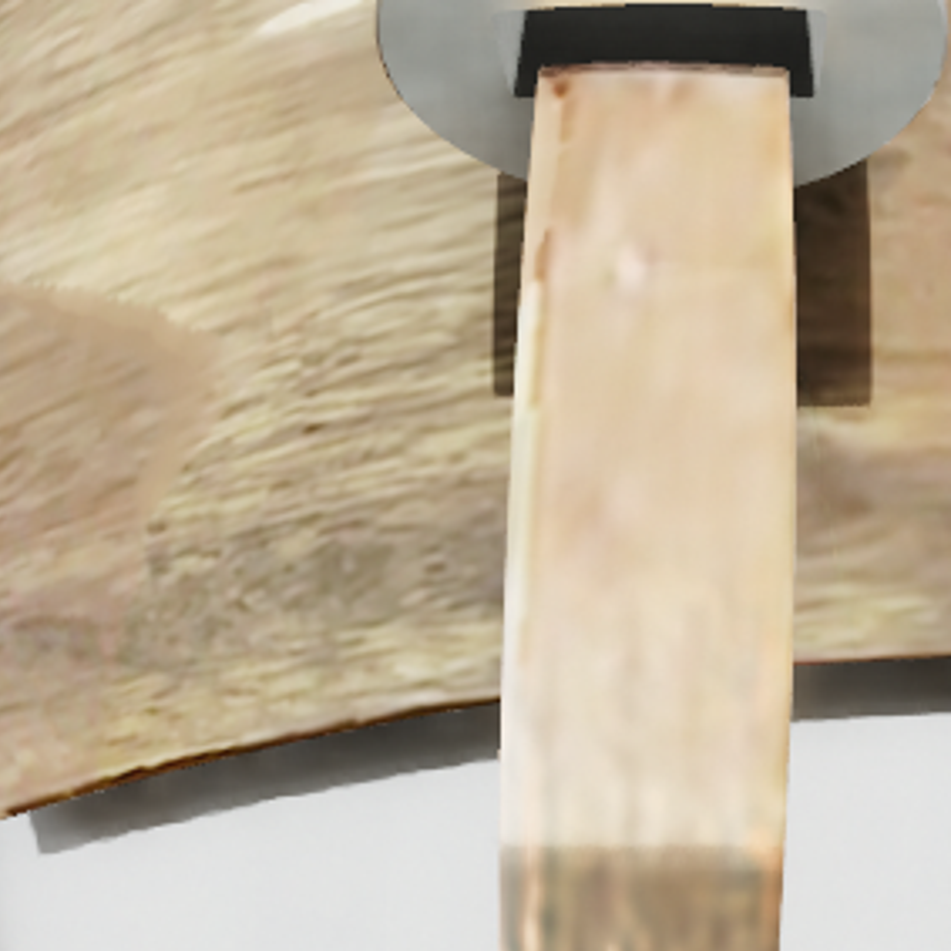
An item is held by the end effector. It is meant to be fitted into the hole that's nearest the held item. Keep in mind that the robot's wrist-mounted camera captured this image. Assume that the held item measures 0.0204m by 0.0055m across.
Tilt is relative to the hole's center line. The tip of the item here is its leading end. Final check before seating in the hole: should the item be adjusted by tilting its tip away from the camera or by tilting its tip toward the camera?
It should be adjusted by tilting its tip 5.8° away from the camera.
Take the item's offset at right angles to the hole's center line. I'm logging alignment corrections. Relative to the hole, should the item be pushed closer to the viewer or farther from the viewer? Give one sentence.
It should be pushed closer to the viewer.
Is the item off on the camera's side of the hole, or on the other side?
the other side
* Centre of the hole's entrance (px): [661, 49]
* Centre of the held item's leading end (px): [663, 79]
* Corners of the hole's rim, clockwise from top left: [489, 12], [829, 10], [816, 98], [511, 98]
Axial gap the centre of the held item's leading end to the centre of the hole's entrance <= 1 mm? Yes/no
Yes
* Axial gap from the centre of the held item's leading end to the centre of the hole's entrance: 0.000 m
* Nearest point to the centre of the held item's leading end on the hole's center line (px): [660, 51]
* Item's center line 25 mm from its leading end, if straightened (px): [657, 281]
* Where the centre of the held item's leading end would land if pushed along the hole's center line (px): [663, 76]
